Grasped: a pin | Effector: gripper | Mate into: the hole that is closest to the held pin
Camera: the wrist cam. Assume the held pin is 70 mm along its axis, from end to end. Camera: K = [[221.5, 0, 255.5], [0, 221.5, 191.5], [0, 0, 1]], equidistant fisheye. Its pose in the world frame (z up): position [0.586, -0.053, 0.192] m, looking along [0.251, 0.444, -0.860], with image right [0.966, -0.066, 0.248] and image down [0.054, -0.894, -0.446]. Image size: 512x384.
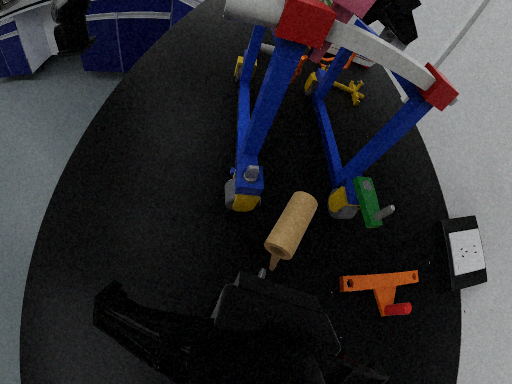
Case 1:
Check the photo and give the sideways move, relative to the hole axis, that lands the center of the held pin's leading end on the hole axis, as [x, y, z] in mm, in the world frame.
[1.2, -0.8, 6.6]
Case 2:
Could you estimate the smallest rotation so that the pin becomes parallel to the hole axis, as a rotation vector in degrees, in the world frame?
[3, -2, -12]
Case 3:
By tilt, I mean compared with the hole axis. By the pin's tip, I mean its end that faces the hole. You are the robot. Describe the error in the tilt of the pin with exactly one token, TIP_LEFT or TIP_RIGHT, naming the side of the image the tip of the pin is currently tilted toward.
TIP_LEFT
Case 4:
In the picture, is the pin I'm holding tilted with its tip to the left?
Yes
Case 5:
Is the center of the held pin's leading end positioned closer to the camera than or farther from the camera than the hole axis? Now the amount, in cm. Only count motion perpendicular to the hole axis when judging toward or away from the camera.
Unclear from this view: somewhere between 0.10 cm closer and 1.00 cm farther. I'd look again from closer, or from another side.
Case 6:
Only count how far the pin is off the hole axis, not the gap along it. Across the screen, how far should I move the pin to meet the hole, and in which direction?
2.6 mm to the right
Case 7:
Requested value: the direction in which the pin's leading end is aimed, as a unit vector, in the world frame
[0.39, 0.92, -0.07]
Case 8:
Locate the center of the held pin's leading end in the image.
[263, 268]
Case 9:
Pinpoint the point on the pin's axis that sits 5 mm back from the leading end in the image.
[262, 274]
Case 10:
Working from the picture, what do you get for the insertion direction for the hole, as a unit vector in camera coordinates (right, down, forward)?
[0.50, -0.70, 0.51]
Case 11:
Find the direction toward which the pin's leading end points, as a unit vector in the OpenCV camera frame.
[0.30, -0.76, 0.57]
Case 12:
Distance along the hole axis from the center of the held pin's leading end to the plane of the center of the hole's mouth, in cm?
1.80 cm
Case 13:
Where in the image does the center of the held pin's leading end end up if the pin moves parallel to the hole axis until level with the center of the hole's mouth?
[273, 252]
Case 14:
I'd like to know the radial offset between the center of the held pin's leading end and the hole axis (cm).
0.67
